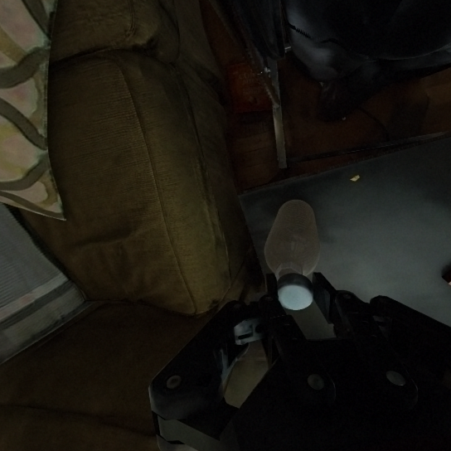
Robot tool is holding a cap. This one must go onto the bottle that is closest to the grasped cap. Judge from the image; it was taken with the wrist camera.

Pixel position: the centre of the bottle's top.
(288, 278)
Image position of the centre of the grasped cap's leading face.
(294, 286)
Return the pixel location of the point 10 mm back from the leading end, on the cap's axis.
(293, 295)
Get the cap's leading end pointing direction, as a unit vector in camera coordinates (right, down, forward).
[0.17, -0.51, 0.85]
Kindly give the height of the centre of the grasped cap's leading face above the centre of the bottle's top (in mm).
11.6 mm
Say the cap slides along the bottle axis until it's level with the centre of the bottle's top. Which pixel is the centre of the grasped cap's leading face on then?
(294, 278)
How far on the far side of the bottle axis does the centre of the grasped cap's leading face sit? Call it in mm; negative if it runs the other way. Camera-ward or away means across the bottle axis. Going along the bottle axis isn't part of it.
-0.6
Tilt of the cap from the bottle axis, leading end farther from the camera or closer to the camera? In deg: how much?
Closer, 9°
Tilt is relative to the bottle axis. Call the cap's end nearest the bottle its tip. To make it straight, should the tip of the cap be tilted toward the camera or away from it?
The tip should be tilted 9° away from the camera.
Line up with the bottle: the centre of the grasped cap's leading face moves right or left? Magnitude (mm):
Left, 5.4 mm
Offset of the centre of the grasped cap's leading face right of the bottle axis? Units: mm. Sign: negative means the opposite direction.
+5.4
